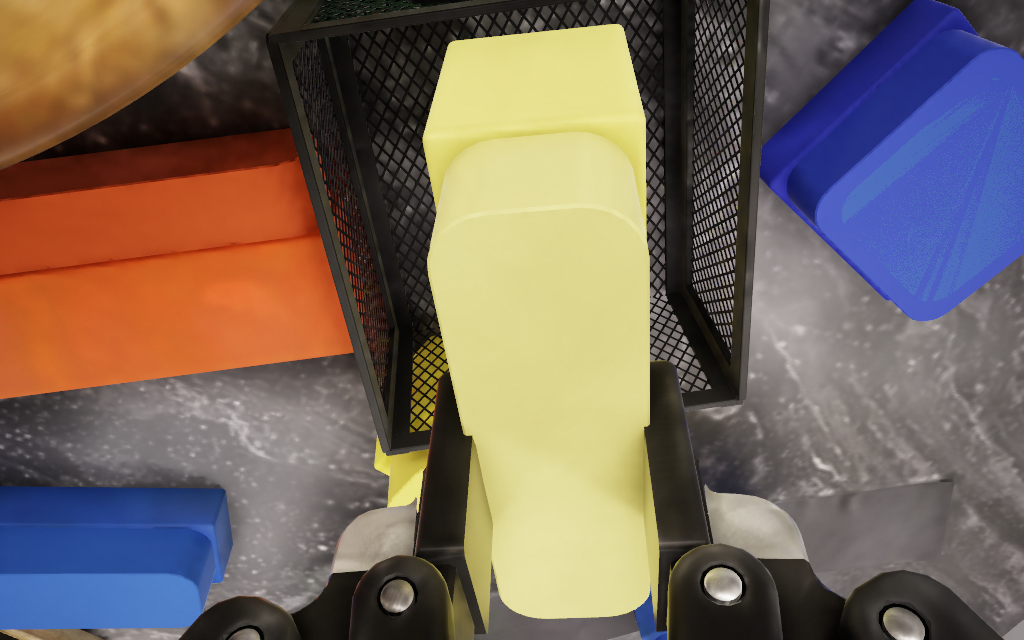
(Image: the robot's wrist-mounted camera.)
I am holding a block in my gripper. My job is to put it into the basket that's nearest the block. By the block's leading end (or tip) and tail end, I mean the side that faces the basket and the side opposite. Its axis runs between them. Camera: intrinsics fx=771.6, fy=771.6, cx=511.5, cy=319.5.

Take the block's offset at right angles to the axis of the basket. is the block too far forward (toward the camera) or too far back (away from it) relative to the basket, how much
too far forward, 5 mm
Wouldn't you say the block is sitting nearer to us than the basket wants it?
Yes
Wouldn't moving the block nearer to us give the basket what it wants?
No
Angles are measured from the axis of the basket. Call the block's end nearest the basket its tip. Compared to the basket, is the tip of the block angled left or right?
Right.
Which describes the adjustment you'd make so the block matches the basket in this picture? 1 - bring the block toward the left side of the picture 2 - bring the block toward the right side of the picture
1
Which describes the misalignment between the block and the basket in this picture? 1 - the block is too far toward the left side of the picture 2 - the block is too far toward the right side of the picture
2
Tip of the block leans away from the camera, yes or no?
No
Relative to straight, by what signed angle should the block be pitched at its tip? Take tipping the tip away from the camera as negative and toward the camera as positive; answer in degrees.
-5°
